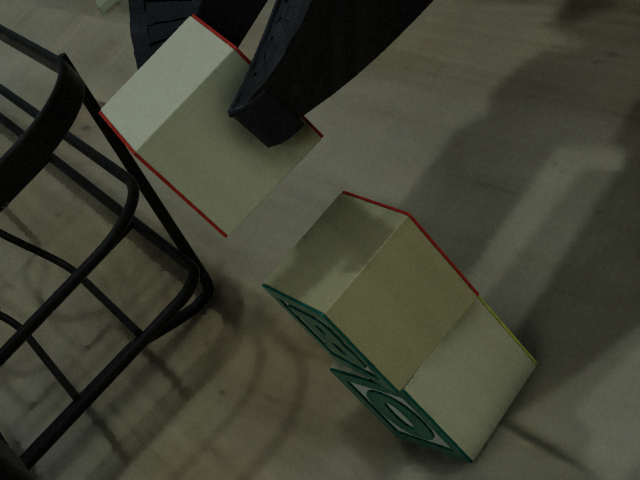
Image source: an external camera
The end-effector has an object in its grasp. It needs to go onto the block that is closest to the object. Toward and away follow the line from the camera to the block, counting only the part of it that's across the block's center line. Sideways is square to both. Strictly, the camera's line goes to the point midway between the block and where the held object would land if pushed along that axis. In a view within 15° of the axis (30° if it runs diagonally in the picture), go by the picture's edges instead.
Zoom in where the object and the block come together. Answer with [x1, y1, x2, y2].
[150, 10, 510, 370]
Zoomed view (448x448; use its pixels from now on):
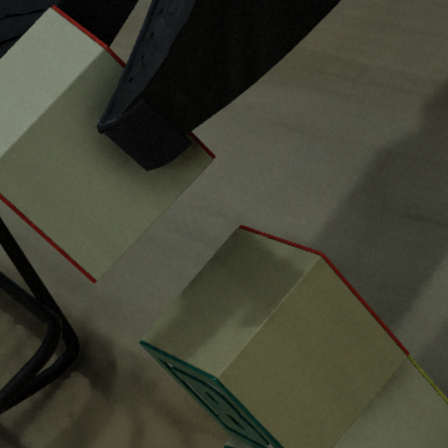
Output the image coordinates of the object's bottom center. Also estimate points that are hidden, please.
[127, 193]
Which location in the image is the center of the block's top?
[227, 298]
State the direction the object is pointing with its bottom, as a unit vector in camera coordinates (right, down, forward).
[0.61, 0.59, 0.53]
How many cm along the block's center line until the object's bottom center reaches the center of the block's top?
2.6 cm
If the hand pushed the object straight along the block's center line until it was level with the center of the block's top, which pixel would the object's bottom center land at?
[214, 287]
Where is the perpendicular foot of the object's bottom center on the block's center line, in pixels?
[140, 203]
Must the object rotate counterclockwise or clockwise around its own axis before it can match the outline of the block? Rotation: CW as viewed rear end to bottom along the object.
Counterclockwise
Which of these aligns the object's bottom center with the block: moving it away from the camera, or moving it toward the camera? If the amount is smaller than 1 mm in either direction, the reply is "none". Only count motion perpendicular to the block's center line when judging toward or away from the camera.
Toward
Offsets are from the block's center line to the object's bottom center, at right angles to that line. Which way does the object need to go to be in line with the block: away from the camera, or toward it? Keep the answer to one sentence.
It needs to go toward the camera.
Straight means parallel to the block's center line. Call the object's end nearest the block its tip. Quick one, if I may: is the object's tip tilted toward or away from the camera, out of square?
Away
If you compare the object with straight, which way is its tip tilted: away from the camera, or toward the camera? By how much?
Away from the camera, 2.2 degrees
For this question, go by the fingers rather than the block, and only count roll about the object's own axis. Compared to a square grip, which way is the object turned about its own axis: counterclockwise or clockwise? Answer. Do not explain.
Clockwise
